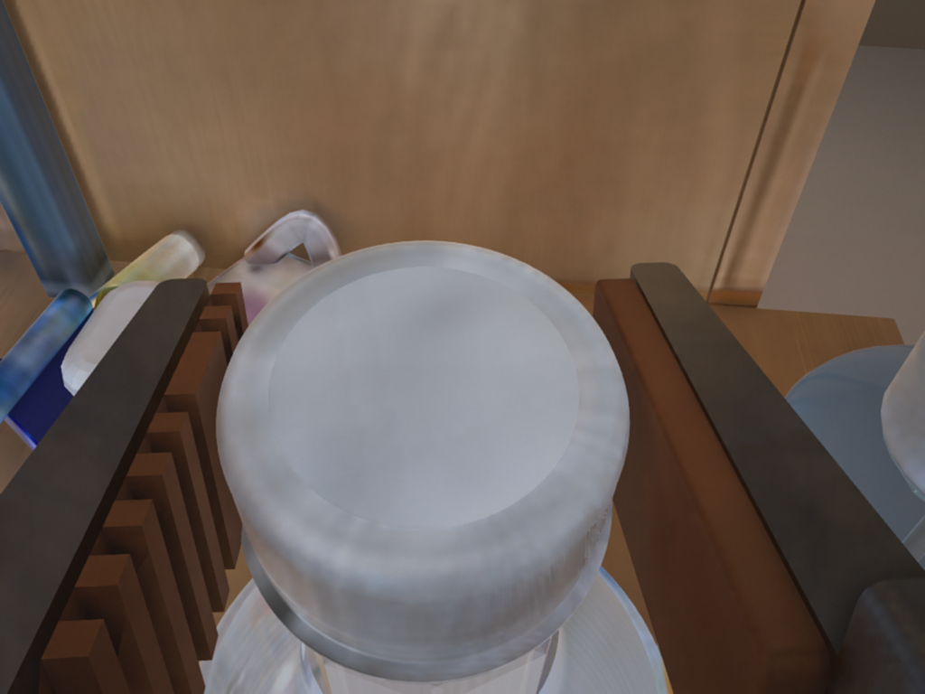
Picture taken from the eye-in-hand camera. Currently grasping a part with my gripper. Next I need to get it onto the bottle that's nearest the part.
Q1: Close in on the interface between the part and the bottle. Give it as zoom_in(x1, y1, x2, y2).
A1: zoom_in(190, 124, 760, 694)
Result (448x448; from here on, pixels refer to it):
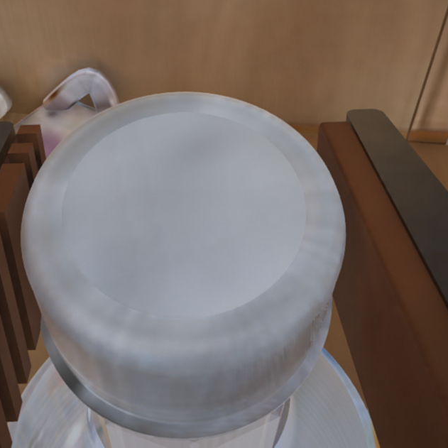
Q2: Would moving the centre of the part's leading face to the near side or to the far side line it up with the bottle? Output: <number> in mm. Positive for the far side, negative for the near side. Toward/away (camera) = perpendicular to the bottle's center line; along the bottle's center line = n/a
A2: -2.8
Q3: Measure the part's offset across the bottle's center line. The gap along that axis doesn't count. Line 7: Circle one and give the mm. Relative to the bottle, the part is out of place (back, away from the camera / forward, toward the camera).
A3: Back, away from the camera, 2.8 mm
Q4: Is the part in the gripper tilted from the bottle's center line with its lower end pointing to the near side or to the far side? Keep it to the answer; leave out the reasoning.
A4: far side
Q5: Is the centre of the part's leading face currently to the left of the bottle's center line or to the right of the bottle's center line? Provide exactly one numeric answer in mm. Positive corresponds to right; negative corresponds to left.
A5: -0.4
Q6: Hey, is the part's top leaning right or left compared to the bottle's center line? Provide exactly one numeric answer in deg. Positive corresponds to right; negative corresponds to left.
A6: -0.2
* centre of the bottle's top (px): (190, 341)
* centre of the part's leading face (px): (186, 290)
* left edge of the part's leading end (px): (42, 293)
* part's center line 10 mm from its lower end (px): (185, 244)
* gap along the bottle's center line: 5.9 mm
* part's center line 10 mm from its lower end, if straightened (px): (185, 233)
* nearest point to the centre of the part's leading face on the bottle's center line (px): (190, 313)
